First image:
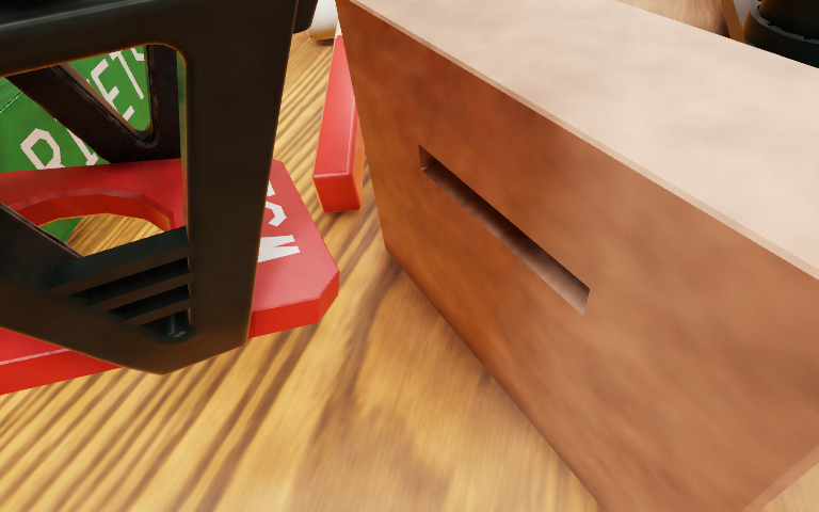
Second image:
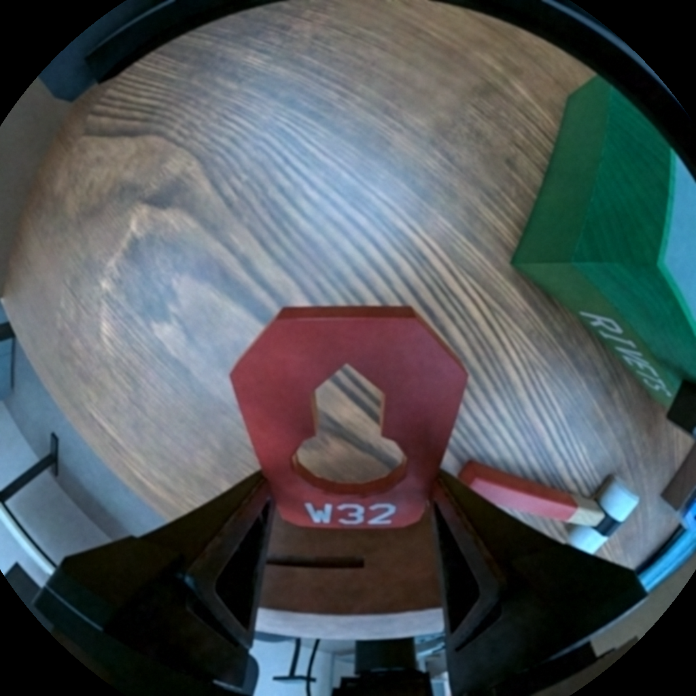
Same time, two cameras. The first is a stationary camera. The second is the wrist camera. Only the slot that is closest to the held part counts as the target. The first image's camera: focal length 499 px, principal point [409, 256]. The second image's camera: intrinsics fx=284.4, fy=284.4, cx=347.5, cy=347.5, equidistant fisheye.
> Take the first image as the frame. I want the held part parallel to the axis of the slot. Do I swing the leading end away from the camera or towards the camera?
towards
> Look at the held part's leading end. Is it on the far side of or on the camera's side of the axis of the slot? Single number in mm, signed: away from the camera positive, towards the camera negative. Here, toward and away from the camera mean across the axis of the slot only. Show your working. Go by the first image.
The first image: leading end at [307, 221], slot at [489, 217]
The second image: leading end at [351, 521], slot at [307, 561]
Let g be the gap along the axis, d the offset away from the first image's camera, and s the offset downward in the first image
s ≈ -16.6 mm
In the first image it looks 36.9 mm out along the axis: 0.89 g + 0.45 d + 0.04 s = 36.9
In the second image it looks 23.3 mm across the axis (right is positive): 0.94 d - 0.33 s = 23.3
Solving: g = 32.6 mm, d = 19.0 mm
=> +19.0
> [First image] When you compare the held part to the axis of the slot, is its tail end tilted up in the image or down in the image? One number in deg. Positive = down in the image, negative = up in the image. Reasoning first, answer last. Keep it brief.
Leading end at [307, 221]
30 mm back along its center line: [163, 241]
If it were straight, that would be at [178, 280]
The difference has a component of 39.3 px up in the image
At about 4.87 px/mm, that's 39.3 / 4.87 = 8.1 mm
Its tail end leans asin(8.1 / 30) = 16° that way, so its leading end points down in the image
=> -16
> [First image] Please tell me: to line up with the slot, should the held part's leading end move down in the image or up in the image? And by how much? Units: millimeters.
down, 16.6 mm
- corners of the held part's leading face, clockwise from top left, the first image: [281, 158], [342, 275], [340, 301], [281, 182]
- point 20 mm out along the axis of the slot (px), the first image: [409, 258]
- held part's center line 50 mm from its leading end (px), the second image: [349, 451]
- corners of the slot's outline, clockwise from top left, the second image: [257, 552], [364, 555], [364, 568], [253, 563]
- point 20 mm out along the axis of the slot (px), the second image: [299, 539]
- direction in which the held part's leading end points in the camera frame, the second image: [0.02, 0.86, 0.51]
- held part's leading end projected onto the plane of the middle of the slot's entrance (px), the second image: [357, 560]
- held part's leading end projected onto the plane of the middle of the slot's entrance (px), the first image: [427, 167]
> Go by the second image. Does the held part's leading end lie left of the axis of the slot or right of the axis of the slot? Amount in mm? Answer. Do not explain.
right, 24.4 mm
